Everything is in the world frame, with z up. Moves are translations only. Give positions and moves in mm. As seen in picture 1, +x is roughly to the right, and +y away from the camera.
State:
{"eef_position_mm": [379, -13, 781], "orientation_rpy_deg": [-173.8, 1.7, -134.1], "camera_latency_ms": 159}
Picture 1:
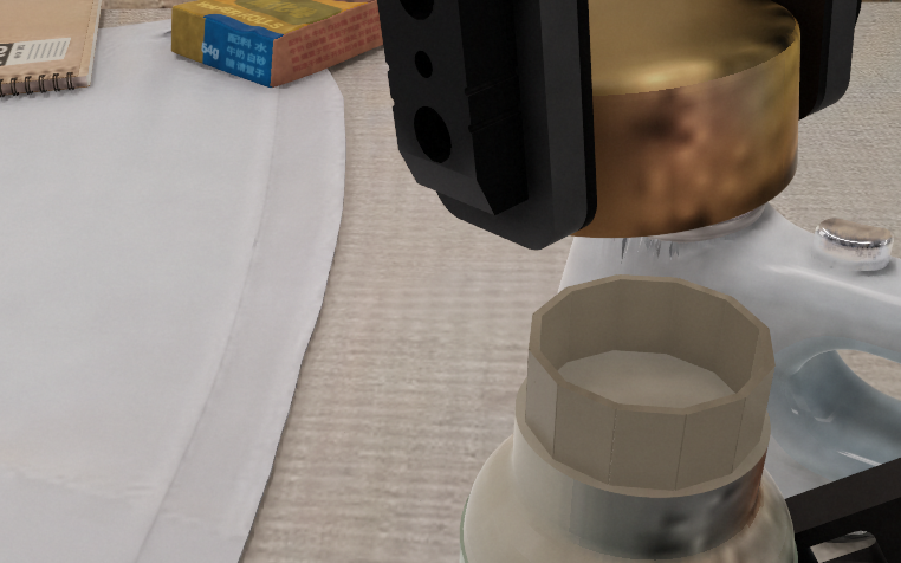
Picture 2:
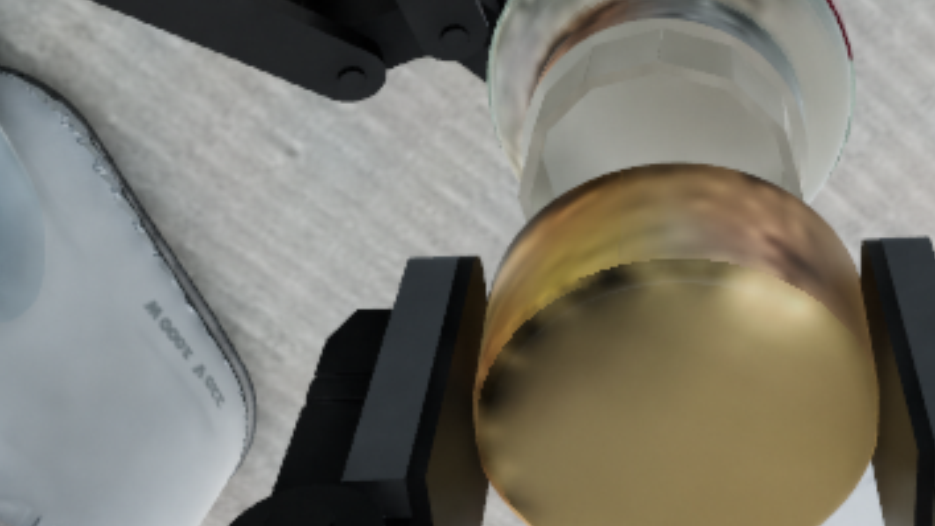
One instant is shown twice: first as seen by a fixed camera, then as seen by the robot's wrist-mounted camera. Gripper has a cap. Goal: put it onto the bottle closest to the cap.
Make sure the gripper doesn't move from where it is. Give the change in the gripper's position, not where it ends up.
[0, 0, 0]
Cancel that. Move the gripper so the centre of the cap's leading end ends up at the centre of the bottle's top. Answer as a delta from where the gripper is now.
[5, -1, -26]
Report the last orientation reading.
[-173.8, 1.7, -134.1]
